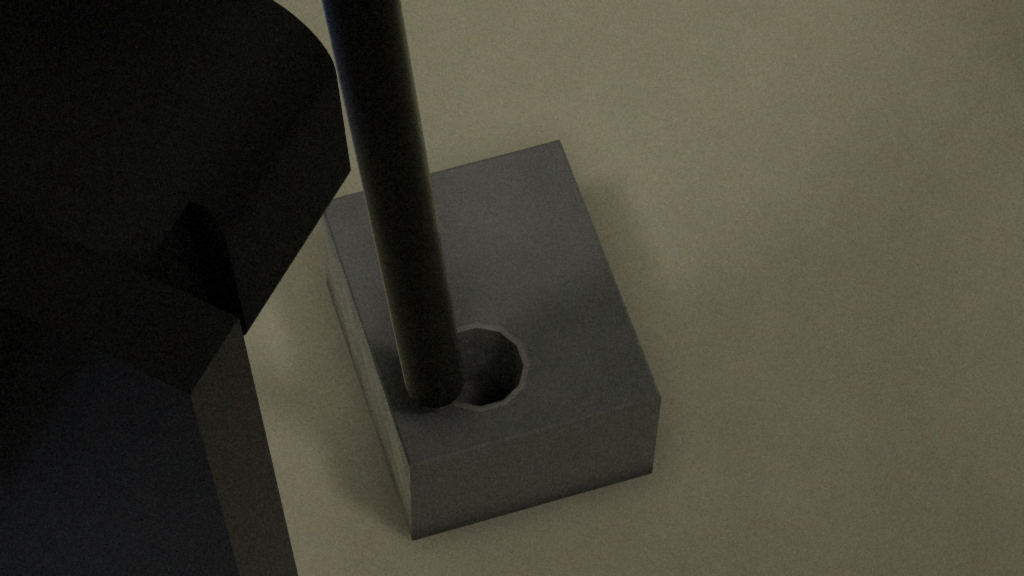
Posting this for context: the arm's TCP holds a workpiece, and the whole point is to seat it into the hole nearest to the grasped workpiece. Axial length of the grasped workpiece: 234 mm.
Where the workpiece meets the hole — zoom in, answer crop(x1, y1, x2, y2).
crop(280, 150, 610, 480)
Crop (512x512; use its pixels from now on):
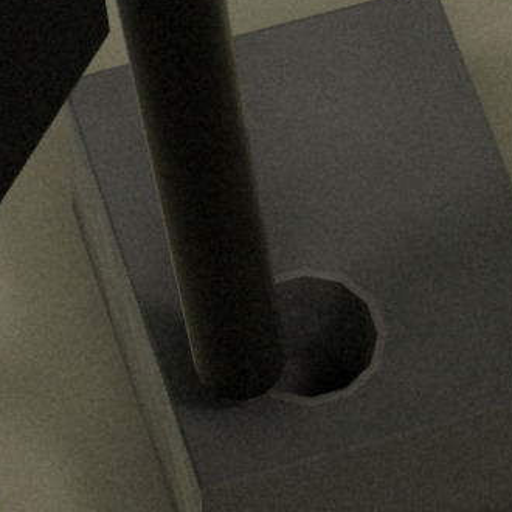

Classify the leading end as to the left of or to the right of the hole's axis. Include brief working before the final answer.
Leading end at (240, 358), hole at (308, 336)
Gap along the axis ≈ 5.9 mm
Pushed straight in, it lands at (240, 388)
Its miss has a component of 67.6 px to the left
Scale that way ≈ 10.53 px/mm
Offset = 67.6 / 10.53 = 6.4 mm
Answer: left

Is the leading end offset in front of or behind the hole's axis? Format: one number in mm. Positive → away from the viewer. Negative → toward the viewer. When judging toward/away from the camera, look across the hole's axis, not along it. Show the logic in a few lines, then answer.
Leading end at (240, 358), hole at (308, 336)
Gap along the axis ≈ 5.9 mm
Pushed straight in, it lands at (240, 388)
Its miss has a component of 51.8 px toward the viewer
Scale that way ≈ 9.22 px/mm
Offset = 51.8 / 9.22 = 5.6 mm
Answer: -5.6

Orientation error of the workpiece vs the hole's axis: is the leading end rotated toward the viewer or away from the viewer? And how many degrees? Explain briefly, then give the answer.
Leading end at (240, 358)
50 mm back along its center line: (192, 110)
If it were straight, that would be at (234, 69)
The difference has a component of 38.7 px toward the viewer
At about 10.1 px/mm, that's 38.7 / 10.1 = 3.8 mm
Its top leans asin(3.8 / 50) = 4° that way, so its leading end points away from the viewer
Answer: away, 4°

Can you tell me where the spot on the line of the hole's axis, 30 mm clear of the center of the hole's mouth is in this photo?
(309, 172)
